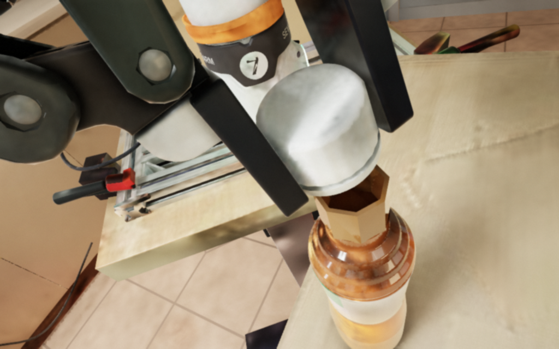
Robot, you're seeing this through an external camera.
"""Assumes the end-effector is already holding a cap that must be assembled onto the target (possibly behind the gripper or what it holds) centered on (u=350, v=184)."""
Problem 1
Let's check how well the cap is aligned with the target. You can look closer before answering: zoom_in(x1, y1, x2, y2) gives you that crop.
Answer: zoom_in(190, 20, 440, 270)
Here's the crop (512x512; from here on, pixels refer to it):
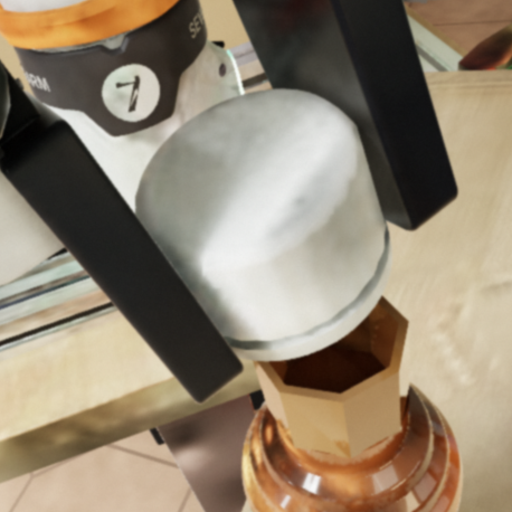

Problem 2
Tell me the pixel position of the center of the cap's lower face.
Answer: [281, 268]

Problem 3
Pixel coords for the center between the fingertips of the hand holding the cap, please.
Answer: [289, 272]

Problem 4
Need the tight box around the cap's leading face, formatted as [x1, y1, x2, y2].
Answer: [184, 186, 392, 361]

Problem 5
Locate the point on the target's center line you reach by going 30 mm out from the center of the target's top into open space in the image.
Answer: [302, 181]

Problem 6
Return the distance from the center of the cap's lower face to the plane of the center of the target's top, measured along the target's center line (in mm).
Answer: 15.4 mm

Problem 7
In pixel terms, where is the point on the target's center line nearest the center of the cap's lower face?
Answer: [316, 267]

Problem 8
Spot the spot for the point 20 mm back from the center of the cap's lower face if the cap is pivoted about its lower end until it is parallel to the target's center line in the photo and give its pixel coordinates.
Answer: [255, 147]

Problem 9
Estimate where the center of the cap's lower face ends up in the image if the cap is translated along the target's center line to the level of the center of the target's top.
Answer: [296, 336]

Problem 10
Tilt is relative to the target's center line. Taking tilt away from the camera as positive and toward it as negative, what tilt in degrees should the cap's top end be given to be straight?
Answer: +7°

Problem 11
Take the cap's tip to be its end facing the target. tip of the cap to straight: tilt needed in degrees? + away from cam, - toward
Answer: -7°

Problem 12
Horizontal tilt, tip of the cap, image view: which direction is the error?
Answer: Right

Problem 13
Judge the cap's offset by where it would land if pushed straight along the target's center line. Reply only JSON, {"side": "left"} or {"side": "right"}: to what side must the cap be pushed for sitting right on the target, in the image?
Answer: {"side": "right"}

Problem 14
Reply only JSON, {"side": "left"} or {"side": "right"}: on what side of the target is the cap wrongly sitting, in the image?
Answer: {"side": "left"}

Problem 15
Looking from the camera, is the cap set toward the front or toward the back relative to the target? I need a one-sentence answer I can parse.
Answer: It is set toward the back.
